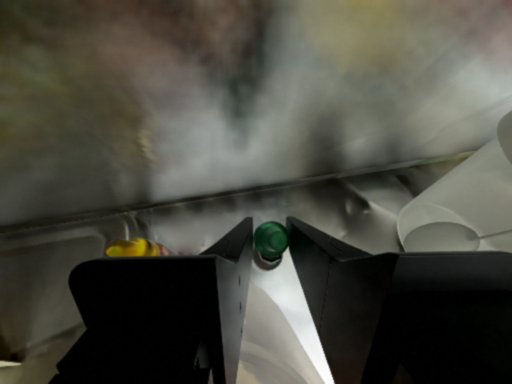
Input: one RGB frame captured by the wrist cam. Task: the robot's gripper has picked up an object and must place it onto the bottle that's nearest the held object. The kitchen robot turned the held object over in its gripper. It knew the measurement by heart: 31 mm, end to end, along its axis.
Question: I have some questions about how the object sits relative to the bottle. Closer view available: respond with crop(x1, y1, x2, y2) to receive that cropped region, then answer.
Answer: crop(210, 190, 310, 290)
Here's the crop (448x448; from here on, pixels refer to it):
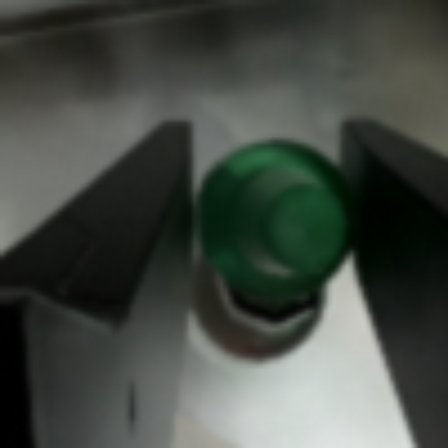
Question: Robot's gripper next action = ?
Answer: Swing the object's tail end 15.0° toward the top of the picture, pivoting on its lower end. Shift the object 1 mm to the right and 6 mm toward the bottom of the picture. Then push it straight on.
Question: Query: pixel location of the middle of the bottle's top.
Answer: [272, 265]
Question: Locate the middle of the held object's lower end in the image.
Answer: [265, 214]
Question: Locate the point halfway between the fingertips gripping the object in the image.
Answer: [258, 157]
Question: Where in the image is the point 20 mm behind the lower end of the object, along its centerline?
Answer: [280, 220]
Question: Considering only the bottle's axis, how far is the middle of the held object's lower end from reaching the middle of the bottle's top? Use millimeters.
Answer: Unclear from nearly end-on: about 4 to 17 mm. A side view would settle it.
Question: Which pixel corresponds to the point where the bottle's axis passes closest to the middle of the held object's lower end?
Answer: [276, 257]
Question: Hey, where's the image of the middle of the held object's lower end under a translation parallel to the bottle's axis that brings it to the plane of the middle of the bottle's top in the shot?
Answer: [261, 223]
